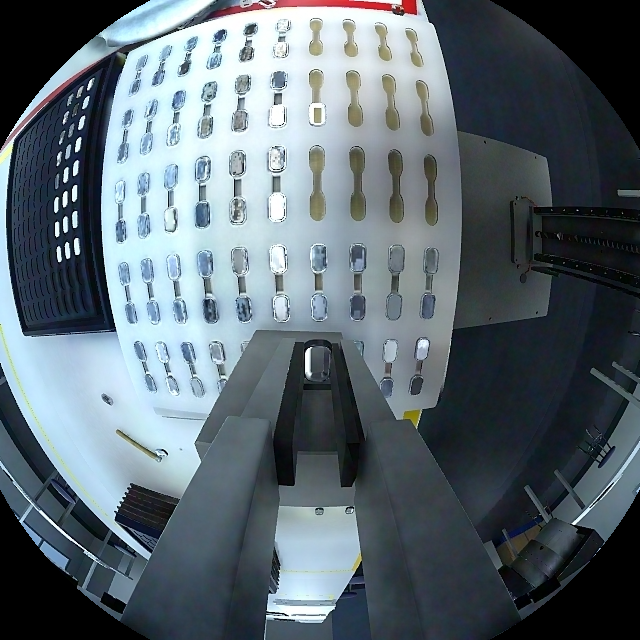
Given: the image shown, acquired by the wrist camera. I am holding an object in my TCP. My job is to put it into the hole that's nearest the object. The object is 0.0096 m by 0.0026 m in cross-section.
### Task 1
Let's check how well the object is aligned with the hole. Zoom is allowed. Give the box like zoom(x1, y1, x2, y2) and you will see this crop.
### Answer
zoom(270, 310, 380, 420)
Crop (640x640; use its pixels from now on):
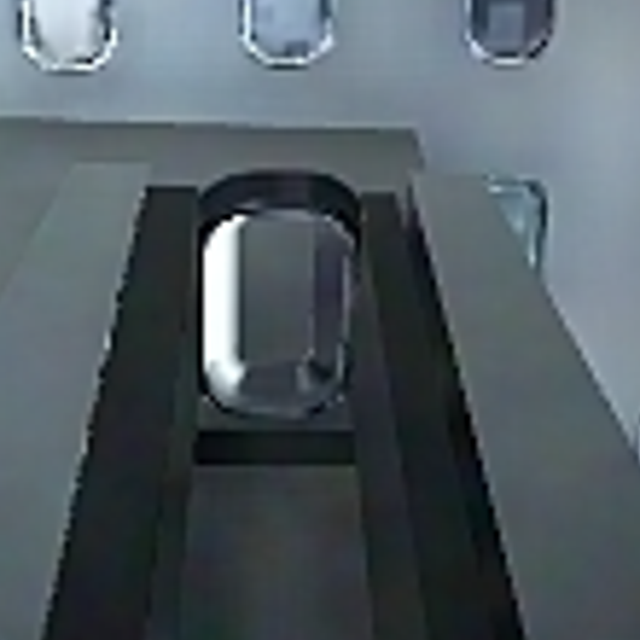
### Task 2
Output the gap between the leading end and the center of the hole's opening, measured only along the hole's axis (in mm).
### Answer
4.1
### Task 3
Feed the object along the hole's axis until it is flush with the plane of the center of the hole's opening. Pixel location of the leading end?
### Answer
(270, 467)
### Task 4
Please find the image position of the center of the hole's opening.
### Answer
(268, 447)
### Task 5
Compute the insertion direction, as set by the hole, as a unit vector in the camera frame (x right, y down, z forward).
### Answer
[-0.04, 0.95, 0.31]
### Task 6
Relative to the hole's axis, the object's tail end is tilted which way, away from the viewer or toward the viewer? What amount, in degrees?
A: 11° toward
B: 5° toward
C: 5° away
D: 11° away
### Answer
A
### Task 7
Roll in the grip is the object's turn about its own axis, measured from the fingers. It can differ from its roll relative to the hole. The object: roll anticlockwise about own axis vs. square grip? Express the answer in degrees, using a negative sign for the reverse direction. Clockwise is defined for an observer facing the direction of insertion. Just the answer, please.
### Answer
3
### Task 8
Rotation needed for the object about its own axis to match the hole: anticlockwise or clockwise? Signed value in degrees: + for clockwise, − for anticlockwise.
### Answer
2
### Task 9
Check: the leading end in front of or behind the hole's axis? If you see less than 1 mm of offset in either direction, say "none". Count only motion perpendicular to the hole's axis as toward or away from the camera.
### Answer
In front
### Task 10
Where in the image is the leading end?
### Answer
(272, 409)
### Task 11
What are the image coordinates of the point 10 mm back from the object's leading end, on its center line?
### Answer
(276, 272)
